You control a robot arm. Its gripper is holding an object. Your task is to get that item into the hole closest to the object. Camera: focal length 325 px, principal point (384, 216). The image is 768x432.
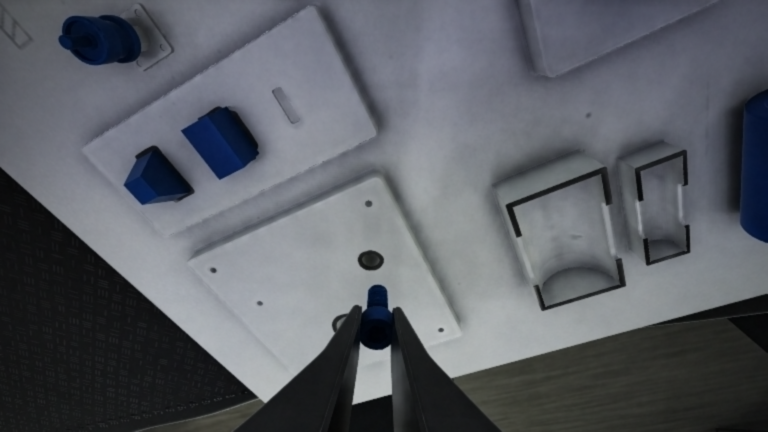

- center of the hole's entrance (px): (370, 260)
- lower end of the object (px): (377, 292)
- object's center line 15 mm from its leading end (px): (376, 313)
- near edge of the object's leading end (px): (378, 283)
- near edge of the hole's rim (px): (371, 253)
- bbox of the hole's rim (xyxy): [361, 253, 379, 267]
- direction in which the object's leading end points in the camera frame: [0.00, -0.29, 0.96]
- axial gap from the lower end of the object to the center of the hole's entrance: 26 mm
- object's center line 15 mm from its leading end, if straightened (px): (376, 319)
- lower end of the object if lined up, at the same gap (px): (367, 297)
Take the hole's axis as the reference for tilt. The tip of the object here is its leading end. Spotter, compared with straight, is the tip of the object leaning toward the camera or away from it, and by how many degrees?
Away from the camera, 13°
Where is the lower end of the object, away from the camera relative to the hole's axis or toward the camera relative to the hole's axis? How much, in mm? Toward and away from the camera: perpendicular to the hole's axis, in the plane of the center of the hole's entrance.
toward, 3 mm
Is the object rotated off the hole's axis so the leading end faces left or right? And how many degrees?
0 degrees
